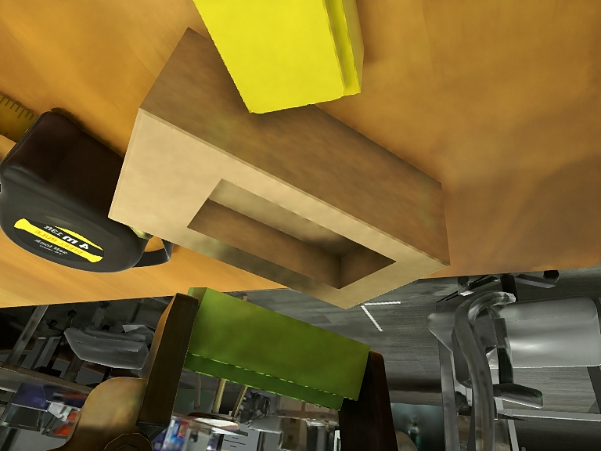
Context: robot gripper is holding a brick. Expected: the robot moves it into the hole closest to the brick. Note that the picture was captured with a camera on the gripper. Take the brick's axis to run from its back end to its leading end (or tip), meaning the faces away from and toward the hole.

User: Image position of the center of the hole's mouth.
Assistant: [291, 244]
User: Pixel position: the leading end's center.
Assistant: [278, 315]
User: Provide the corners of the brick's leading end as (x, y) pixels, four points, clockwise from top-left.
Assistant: [189, 287], [205, 286], [371, 345], [328, 335]
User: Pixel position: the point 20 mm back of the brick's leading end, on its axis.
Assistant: [260, 370]
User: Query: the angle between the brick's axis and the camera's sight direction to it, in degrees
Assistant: 87°
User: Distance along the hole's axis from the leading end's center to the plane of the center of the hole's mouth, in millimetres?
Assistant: 16.2 mm
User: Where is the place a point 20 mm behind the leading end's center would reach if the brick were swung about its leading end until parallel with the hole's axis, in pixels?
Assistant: [268, 371]
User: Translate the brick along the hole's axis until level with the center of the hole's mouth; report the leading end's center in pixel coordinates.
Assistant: [285, 276]
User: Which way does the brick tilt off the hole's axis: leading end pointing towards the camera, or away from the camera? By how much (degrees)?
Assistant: Towards, 17°
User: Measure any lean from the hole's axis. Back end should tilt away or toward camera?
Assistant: toward
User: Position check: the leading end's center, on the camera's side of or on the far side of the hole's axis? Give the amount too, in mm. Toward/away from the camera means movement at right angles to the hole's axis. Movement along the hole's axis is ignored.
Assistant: Far side, 25.2 mm
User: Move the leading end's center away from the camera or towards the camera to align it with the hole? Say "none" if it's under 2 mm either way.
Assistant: Towards
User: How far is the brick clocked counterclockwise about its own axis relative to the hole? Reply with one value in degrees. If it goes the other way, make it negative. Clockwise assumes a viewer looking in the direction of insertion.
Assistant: 1
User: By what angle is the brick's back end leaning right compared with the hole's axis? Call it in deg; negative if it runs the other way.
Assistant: -8
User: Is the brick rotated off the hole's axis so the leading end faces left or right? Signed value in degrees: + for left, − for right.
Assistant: -8
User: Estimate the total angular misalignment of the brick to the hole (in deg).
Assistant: 19°
